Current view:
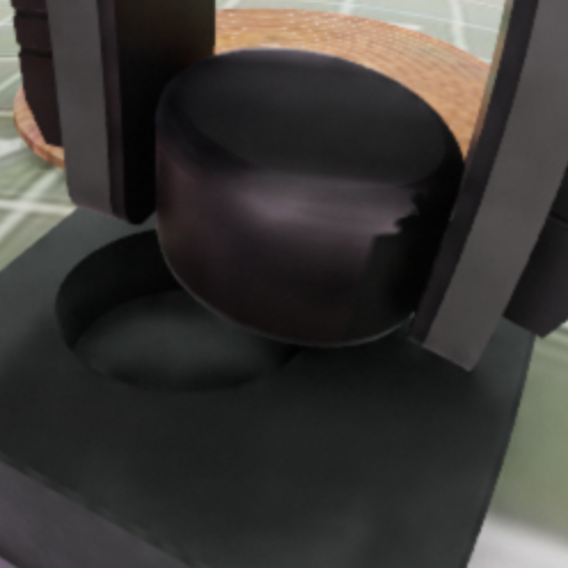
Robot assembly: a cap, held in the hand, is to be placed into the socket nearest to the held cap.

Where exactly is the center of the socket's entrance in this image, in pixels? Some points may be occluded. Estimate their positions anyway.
x=185, y=296
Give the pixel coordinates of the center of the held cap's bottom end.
x=292, y=250
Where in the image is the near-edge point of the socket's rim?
x=174, y=391
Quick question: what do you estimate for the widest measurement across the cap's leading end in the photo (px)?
269 px
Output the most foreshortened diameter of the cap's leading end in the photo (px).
173 px
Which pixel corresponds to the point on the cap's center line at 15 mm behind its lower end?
x=312, y=131
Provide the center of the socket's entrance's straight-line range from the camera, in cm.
8.2 cm
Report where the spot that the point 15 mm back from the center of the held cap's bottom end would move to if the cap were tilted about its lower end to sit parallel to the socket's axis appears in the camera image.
x=294, y=121
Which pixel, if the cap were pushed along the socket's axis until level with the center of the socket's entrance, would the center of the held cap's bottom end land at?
x=289, y=303
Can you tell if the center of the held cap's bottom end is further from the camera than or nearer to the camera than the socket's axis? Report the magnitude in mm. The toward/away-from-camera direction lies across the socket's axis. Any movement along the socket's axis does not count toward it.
Nearer, 0.5 mm
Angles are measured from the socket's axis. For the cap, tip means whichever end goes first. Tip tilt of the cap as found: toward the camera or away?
As found, the tip is tilted 7° away from the camera.
